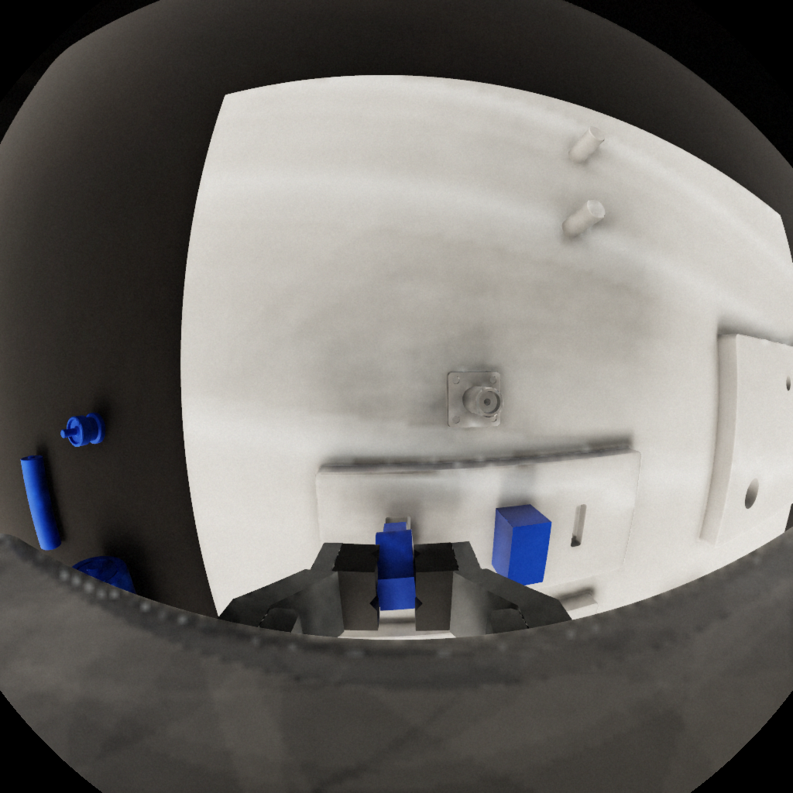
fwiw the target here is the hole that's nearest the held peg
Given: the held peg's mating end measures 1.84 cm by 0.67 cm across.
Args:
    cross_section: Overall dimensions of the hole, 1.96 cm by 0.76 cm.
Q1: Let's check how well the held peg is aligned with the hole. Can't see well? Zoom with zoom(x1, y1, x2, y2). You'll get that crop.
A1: zoom(310, 470, 460, 620)
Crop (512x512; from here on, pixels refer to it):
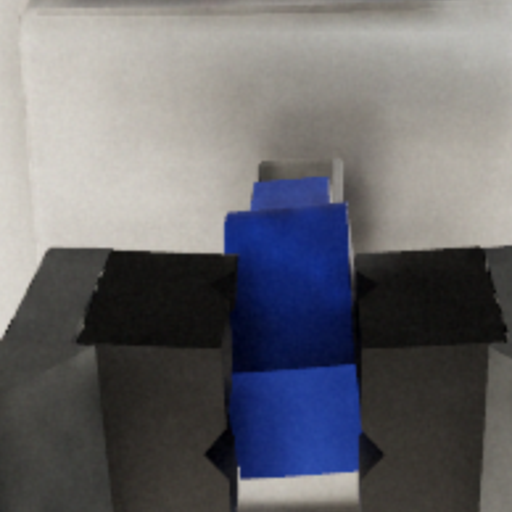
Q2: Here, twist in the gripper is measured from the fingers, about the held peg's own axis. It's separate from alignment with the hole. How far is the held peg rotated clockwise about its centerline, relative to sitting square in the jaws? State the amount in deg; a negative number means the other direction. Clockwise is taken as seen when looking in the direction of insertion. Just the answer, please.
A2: -5.3
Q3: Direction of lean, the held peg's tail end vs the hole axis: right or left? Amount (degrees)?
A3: Left, 3.7°
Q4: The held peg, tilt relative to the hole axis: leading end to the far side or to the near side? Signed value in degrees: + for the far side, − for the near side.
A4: +1.4
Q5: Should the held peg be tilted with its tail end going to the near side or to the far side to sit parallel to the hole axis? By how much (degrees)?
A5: Far side, 1.4°
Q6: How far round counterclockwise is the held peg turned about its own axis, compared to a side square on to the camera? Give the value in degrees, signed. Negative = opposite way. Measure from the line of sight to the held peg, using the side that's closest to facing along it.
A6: +8.2
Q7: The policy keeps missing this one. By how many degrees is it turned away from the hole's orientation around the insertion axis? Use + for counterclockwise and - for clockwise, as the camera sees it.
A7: 5.1°
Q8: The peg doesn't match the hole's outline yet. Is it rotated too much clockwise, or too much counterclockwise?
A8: It's rotated too much counterclockwise.
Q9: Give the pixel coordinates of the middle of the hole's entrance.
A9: (302, 254)
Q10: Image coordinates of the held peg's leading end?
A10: (302, 269)
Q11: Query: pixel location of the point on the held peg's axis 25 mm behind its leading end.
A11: (296, 423)
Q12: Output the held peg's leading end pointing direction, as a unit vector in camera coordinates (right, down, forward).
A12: [0.02, -0.03, 1.00]
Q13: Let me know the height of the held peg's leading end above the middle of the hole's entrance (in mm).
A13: 3 mm
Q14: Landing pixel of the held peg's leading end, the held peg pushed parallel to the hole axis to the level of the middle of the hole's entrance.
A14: (301, 255)
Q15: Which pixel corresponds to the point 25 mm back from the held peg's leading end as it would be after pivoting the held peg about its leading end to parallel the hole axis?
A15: (319, 428)
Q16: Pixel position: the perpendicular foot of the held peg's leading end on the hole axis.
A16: (303, 268)
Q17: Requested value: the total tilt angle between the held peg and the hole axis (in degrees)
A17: 3.9°
